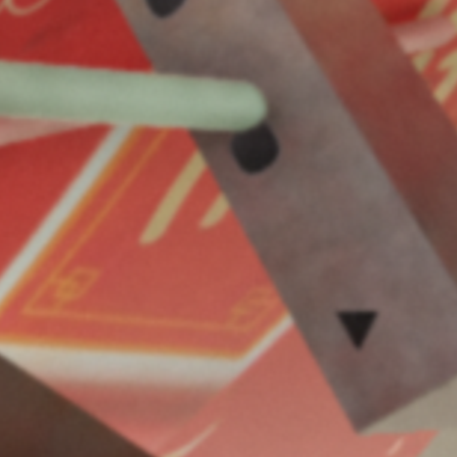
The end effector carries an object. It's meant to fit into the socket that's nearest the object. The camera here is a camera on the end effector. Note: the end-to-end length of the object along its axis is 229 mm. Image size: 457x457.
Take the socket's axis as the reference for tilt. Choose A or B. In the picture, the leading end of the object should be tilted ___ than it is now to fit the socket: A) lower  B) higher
A
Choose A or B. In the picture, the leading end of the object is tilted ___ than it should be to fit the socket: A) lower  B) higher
B
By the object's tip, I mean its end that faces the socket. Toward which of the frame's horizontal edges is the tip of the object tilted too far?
Toward the top edge
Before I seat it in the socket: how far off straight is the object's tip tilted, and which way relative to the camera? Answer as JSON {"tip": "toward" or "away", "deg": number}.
{"tip": "toward", "deg": 13}
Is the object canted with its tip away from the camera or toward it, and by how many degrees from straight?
Tip toward the camera, 13°
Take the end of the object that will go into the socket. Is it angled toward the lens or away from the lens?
Toward the lens
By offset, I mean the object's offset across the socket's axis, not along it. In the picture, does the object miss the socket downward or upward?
It misses upward in the picture.
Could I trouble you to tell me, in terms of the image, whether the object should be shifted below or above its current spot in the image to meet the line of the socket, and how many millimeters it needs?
Below, 5.4 mm
